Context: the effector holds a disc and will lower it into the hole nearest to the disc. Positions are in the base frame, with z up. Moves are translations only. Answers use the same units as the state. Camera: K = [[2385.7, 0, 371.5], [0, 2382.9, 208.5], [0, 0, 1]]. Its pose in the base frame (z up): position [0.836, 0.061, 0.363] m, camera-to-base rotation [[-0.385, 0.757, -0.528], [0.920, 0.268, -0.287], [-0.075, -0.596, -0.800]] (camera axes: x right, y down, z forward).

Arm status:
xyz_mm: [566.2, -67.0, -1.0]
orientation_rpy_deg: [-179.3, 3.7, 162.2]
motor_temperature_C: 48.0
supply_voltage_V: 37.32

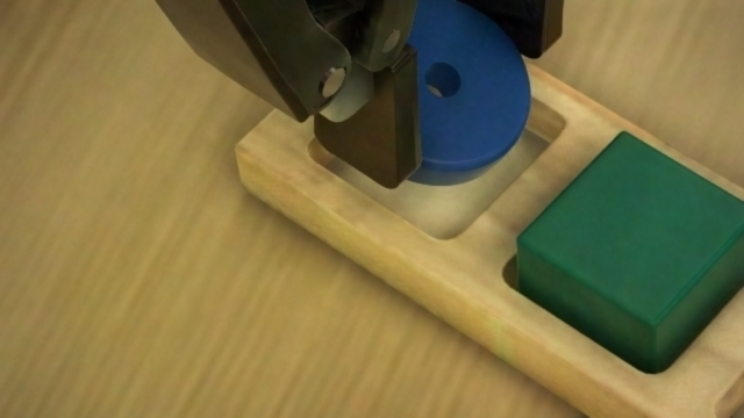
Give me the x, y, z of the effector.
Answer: [566.2, -67.0, -1.0]
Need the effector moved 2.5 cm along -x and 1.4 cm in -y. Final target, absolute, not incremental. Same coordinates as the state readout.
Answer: [541.2, -81.0, -1.0]
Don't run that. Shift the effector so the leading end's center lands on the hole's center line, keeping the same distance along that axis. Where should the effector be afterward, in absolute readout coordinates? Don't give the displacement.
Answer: [564.7, -66.3, -1.0]
